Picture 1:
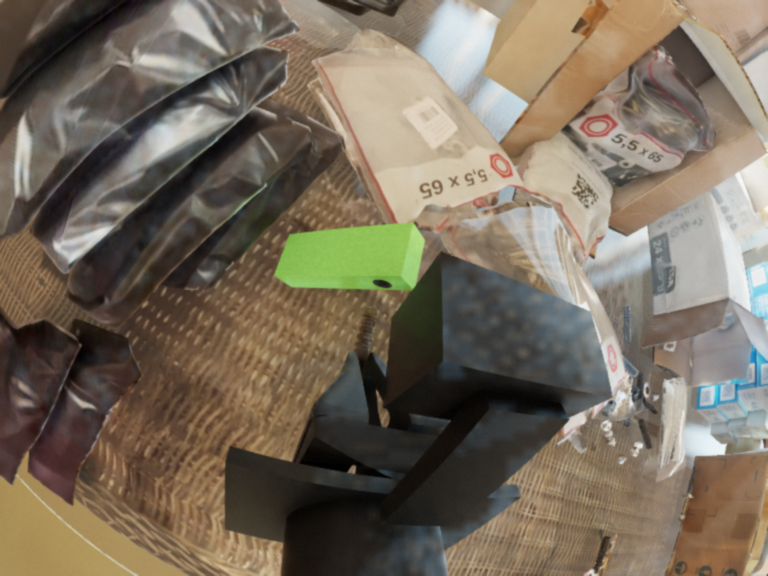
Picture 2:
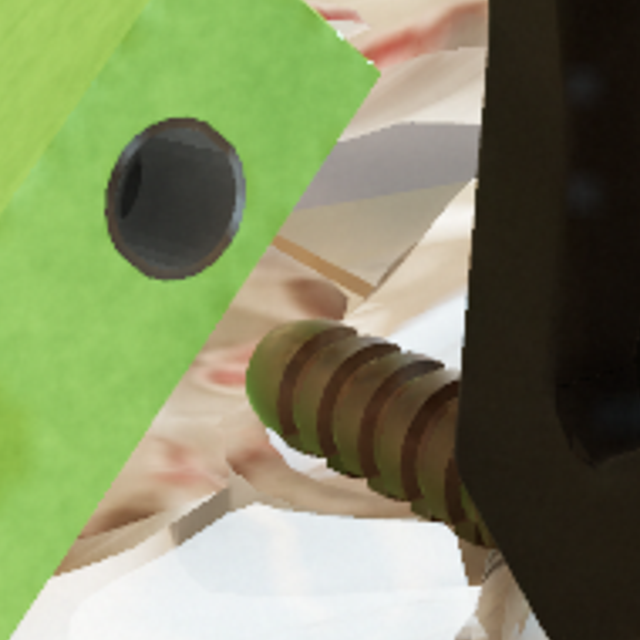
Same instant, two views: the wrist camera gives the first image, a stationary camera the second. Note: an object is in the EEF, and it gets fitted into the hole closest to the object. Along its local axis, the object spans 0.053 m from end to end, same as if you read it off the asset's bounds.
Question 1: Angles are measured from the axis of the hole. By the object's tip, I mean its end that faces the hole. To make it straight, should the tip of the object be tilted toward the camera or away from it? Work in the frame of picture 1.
The tip should be tilted 5° away from the camera.
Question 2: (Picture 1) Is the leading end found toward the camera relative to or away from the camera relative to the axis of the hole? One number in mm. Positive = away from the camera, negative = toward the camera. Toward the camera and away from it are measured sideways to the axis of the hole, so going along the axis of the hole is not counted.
+9.5
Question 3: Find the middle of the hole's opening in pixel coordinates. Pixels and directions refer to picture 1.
(382,283)
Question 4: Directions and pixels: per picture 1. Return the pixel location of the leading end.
(371,309)
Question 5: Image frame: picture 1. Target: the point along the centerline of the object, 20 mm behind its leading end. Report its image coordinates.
(363,341)
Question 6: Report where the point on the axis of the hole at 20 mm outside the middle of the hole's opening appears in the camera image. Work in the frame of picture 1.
(374,315)
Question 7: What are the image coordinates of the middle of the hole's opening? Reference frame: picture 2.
(176,198)
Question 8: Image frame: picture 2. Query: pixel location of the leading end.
(287,371)
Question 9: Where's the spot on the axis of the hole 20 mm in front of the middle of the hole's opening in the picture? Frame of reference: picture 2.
(335,240)
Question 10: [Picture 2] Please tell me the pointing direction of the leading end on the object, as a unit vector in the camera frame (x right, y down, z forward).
[-0.60, -0.11, 0.79]
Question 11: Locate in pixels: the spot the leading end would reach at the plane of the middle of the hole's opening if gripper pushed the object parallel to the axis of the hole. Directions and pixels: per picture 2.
(181,337)
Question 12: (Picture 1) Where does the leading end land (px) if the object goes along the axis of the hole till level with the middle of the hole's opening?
(376,288)
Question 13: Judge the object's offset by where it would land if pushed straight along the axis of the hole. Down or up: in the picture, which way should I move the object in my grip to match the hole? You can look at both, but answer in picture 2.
up
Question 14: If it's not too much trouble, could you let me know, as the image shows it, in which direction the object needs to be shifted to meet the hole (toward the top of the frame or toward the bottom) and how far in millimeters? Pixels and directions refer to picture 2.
Toward the top of the frame, 9.1 mm
